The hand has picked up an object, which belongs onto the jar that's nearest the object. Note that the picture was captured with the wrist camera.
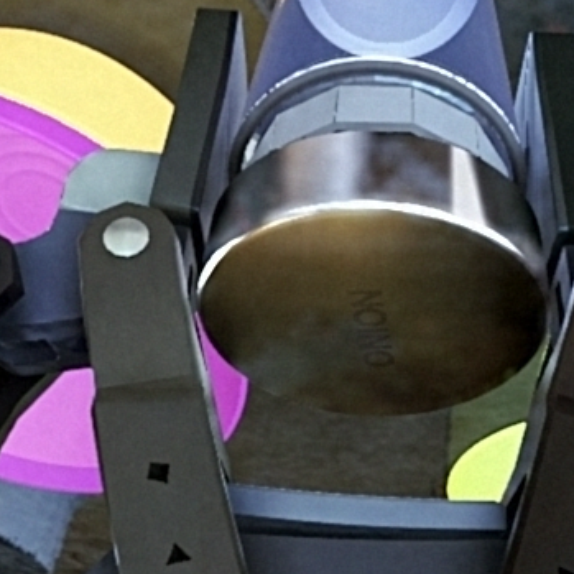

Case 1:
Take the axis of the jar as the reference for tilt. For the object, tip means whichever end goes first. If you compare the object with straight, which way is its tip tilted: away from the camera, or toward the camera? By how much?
Toward the camera, 7 degrees
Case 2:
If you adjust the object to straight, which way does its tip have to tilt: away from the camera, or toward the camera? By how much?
Away from the camera, 7 degrees
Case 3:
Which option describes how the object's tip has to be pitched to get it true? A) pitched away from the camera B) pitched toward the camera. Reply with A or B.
A
